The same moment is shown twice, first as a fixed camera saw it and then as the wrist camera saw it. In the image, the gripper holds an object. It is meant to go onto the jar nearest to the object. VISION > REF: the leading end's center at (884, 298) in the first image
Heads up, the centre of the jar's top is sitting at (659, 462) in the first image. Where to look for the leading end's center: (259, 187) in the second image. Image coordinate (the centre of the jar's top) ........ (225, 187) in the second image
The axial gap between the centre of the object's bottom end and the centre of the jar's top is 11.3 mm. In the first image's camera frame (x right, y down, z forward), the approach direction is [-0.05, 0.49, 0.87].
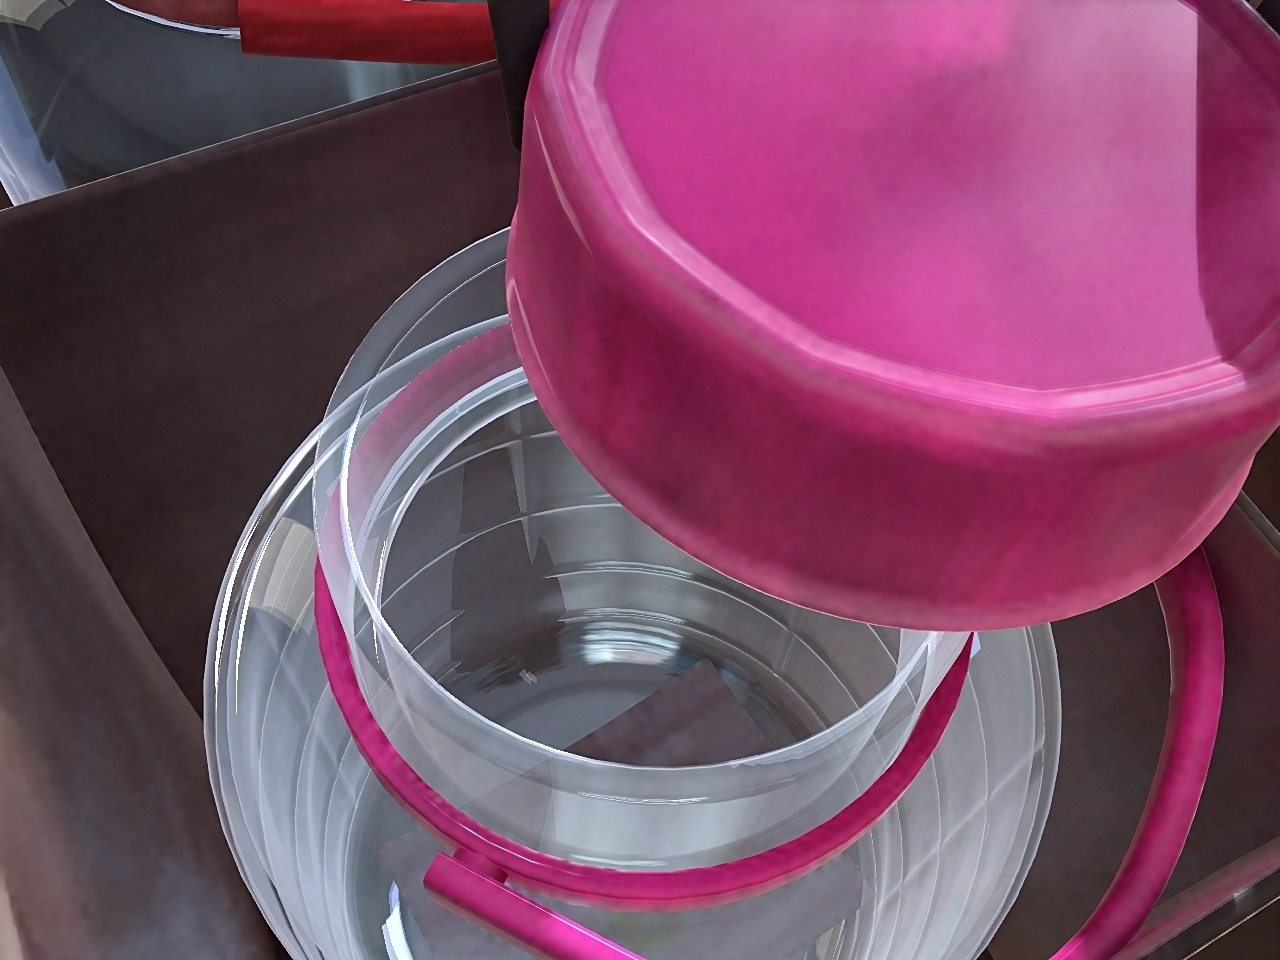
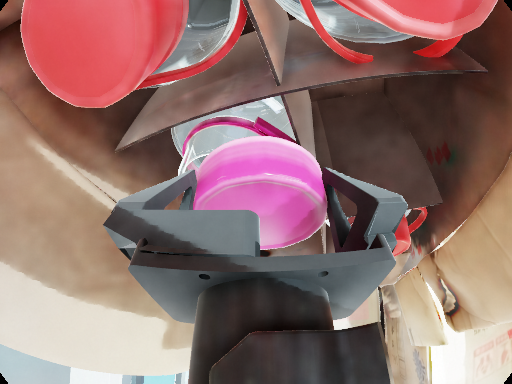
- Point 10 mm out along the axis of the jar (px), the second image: (224, 195)
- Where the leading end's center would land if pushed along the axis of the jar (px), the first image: (869, 343)
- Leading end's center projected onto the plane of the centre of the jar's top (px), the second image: (260, 177)
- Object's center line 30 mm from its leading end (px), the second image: (260, 215)
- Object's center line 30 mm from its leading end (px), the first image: (946, 139)

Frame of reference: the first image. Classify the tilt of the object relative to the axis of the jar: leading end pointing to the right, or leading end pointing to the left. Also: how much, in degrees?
Left, 2.7°

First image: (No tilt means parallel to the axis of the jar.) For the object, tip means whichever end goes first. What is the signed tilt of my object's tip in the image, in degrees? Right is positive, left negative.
-2.7°

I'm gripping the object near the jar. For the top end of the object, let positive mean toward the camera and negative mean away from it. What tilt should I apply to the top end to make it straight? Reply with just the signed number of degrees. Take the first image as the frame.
6.0
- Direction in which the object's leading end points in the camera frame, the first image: [-0.12, 0.56, 0.82]
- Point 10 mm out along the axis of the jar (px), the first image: (663, 425)

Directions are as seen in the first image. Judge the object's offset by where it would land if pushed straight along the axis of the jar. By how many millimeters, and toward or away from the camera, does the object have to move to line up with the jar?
29 mm toward the camera.

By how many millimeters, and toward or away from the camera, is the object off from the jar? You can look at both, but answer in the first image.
29 mm away from the camera.

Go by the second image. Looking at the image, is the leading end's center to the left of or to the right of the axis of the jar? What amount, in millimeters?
Right, 31 mm

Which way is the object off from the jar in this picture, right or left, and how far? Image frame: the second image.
Right, 31 mm
